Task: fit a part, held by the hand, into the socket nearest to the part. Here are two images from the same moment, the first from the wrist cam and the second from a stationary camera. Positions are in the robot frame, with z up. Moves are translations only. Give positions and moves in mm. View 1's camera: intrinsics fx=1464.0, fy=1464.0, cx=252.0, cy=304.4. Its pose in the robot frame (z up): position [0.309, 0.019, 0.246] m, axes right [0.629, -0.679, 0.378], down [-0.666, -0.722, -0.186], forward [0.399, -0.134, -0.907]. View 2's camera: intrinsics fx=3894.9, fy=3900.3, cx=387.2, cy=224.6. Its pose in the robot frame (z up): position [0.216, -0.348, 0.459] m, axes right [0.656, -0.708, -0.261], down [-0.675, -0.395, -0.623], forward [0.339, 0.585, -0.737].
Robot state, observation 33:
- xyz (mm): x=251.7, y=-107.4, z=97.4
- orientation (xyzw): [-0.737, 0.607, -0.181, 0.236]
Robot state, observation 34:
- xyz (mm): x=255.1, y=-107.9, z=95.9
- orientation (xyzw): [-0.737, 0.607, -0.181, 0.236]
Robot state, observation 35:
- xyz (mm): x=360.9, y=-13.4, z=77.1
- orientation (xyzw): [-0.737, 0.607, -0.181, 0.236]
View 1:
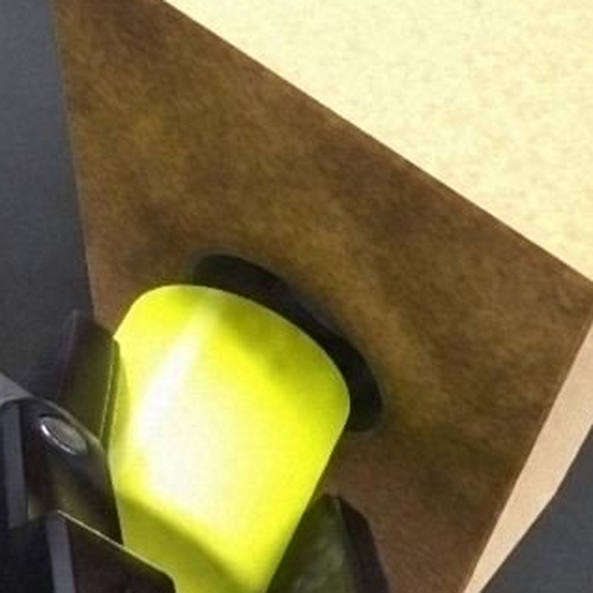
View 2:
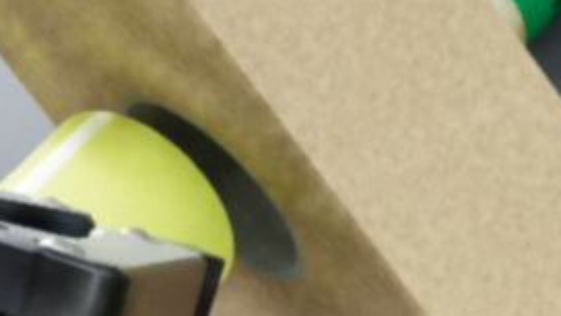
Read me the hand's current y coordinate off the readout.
-13.4 mm
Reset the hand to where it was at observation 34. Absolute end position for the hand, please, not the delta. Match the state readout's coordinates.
x=255.1, y=-107.9, z=95.9
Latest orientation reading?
[-0.737, 0.607, -0.181, 0.236]
